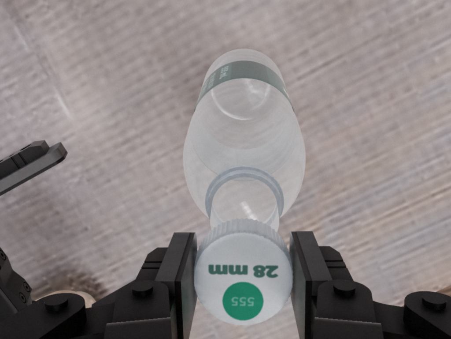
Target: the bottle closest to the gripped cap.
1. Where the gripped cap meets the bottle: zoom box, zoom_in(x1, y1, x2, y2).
zoom_in(160, 160, 330, 330)
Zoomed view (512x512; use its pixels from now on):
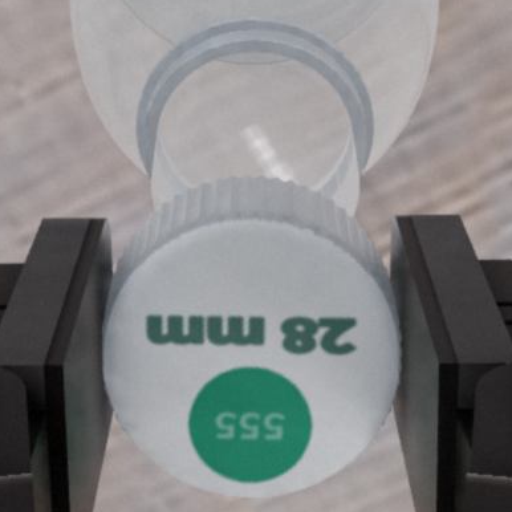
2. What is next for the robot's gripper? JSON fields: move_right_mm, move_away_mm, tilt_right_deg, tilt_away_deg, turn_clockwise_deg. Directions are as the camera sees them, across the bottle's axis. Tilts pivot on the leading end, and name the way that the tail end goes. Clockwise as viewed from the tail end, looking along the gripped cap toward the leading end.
{"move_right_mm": 0.7, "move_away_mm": -1.6, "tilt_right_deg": 0, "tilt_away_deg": 11, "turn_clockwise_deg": 0}
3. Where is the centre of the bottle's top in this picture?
(255, 186)
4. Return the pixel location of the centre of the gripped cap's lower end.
(250, 312)
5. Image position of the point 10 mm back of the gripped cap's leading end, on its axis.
(250, 346)
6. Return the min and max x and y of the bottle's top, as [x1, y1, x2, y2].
[151, 90, 360, 277]
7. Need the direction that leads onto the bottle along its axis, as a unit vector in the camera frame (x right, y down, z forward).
[0.03, -0.36, 0.93]
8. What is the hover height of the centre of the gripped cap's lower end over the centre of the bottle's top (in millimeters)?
26.6
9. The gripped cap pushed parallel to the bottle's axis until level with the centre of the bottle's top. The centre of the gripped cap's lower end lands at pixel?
(249, 198)
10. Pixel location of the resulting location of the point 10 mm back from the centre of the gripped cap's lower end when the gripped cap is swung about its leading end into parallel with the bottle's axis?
(251, 364)
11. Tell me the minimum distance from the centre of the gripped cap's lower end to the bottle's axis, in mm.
1.8
